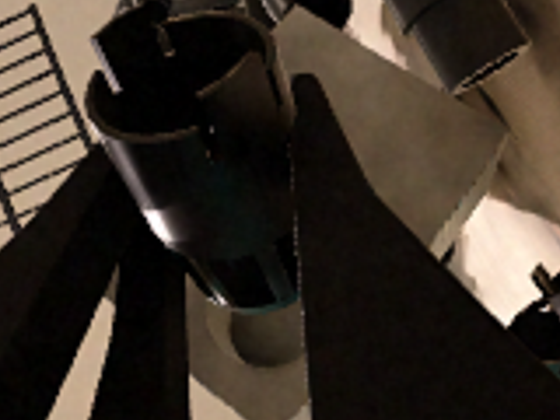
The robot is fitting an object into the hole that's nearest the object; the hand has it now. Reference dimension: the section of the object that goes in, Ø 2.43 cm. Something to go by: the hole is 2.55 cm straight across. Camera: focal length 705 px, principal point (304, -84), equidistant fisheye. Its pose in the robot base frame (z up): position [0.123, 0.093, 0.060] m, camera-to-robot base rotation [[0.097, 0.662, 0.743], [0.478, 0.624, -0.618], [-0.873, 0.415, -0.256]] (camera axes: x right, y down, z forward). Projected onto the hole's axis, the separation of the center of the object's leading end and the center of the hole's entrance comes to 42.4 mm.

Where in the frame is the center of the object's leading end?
(262, 257)
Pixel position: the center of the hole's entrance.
(265, 309)
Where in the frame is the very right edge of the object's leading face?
(331, 250)
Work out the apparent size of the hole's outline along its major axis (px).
121 px
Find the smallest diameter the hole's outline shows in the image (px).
114 px
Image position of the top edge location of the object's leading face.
(271, 205)
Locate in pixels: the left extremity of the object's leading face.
(196, 262)
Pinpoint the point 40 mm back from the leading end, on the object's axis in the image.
(173, 60)
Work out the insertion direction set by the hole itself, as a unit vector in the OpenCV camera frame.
[0.10, 0.66, 0.74]
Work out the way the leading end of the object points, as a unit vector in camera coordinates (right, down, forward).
[0.23, 0.87, 0.43]
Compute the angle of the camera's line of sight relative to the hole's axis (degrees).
13 degrees
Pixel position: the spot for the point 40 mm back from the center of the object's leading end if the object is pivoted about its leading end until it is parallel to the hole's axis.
(204, 164)
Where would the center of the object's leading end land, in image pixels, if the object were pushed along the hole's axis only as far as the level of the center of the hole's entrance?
(293, 304)
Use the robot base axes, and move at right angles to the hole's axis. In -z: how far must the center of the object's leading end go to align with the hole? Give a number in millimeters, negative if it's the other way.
-5.5
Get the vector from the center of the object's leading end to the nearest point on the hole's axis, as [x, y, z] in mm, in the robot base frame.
[0.0, -1.9, 5.5]
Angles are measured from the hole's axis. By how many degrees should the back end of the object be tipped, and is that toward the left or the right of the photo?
8°, toward the right.
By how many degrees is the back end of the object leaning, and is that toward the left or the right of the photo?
8°, toward the left.
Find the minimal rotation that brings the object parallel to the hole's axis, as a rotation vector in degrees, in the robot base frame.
[0, 3, -23]
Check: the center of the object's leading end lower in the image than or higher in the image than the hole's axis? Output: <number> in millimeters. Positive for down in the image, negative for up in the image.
-1.0
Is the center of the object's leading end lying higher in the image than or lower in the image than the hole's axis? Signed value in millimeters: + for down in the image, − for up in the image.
-1.0
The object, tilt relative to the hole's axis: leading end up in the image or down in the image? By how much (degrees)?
down, 21 degrees
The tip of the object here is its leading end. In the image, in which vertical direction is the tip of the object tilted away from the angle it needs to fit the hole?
Down
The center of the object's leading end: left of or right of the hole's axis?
right
